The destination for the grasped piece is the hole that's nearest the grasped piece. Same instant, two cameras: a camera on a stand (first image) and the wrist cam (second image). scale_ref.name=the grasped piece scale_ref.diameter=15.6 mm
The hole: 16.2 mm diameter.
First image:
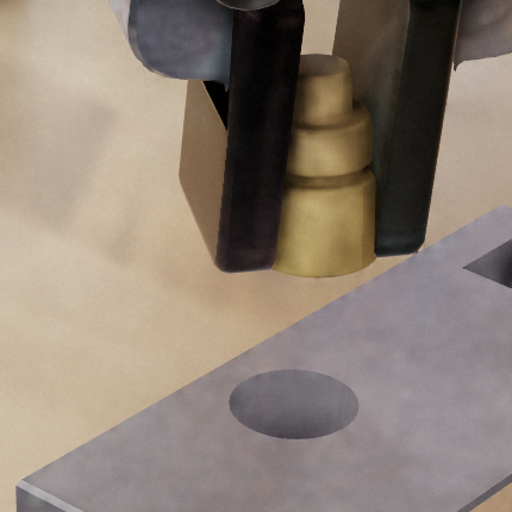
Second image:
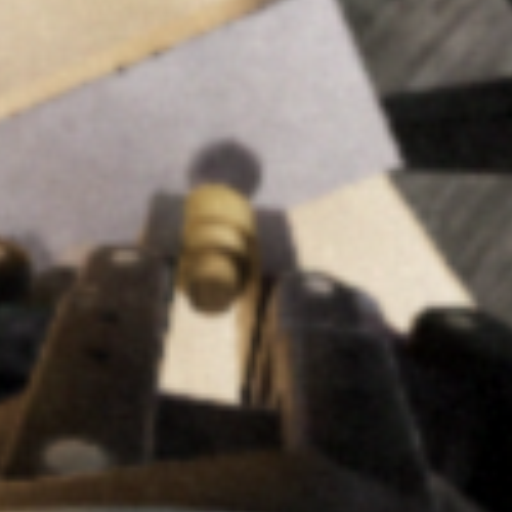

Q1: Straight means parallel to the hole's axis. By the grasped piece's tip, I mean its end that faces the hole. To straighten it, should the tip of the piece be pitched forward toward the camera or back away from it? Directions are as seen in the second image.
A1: The tip should be pitched back away from the camera.
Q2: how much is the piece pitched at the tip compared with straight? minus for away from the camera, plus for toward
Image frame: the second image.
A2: +5°
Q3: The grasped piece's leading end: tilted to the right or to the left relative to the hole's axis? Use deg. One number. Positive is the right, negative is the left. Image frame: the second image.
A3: 1
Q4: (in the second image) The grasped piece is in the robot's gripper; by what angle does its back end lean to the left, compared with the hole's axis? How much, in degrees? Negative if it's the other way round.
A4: 1
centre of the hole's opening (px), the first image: [294, 403]
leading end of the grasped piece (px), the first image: [315, 253]
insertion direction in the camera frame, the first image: [-0.06, 0.88, 0.47]
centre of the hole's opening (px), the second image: [224, 175]
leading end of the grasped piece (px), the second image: [213, 220]
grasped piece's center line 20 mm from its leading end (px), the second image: [211, 281]
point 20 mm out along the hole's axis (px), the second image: [226, 217]
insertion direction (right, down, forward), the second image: [0.02, -0.32, 0.95]
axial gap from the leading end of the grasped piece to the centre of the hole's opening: 20.4 mm
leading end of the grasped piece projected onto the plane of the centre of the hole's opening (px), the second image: [212, 177]
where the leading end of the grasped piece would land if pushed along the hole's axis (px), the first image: [310, 397]
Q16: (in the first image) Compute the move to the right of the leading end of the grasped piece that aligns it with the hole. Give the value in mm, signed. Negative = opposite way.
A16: -2.0
